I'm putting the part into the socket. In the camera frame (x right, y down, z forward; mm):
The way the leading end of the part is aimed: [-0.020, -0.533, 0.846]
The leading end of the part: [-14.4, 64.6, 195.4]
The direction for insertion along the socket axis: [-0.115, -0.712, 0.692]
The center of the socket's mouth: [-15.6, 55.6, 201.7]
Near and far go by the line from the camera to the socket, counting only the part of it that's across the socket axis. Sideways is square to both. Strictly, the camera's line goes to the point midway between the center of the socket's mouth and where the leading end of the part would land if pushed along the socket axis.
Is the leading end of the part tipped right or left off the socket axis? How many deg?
5.6° right

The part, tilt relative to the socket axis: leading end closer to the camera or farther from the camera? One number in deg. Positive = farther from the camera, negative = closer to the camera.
+13.5

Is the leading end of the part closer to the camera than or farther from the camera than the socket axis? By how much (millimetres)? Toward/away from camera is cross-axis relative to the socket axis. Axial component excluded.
1.7 mm farther
